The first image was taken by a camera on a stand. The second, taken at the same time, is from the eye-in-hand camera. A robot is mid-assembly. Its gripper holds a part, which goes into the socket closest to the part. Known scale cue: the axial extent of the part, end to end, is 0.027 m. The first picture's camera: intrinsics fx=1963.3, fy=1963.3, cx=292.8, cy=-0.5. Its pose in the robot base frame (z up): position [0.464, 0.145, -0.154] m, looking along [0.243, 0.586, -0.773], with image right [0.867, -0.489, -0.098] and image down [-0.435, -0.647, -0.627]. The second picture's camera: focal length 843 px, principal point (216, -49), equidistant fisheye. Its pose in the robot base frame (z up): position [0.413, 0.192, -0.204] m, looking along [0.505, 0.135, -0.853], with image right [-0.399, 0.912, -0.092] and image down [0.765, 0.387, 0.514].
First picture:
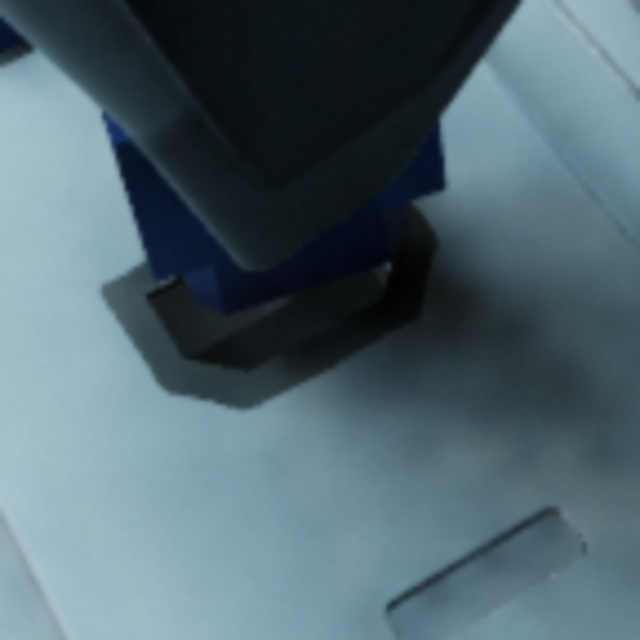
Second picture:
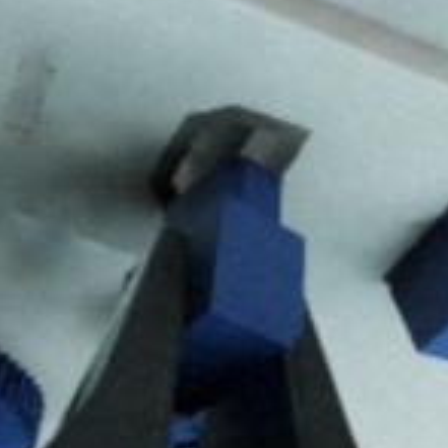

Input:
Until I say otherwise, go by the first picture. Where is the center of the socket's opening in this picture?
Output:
(282, 285)
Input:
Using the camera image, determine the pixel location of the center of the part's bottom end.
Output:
(293, 245)
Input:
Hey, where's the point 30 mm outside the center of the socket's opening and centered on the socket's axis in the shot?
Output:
(234, 40)
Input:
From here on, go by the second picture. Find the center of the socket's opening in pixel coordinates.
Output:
(220, 170)
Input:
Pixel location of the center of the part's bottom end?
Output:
(218, 196)
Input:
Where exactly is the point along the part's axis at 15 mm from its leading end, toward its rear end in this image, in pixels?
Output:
(208, 286)
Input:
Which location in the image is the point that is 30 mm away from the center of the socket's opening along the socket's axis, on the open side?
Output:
(195, 364)
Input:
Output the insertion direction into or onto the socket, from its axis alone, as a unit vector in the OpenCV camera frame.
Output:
[0.09, -0.51, 0.85]
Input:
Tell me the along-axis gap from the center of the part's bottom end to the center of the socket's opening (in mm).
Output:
2.9
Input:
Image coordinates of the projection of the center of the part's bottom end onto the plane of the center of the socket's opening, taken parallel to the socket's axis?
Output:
(220, 180)
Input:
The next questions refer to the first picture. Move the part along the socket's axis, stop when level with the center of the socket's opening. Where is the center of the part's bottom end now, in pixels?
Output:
(297, 265)
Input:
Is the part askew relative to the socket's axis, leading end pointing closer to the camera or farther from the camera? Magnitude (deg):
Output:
0°
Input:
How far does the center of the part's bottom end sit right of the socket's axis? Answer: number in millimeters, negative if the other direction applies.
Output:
1.3
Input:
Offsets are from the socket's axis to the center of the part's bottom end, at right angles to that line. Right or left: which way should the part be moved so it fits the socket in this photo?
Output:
left
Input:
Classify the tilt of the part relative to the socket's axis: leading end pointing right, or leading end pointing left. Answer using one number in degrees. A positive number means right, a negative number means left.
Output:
1
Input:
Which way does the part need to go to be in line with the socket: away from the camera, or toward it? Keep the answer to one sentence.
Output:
It needs to go toward the camera.
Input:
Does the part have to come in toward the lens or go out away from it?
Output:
in
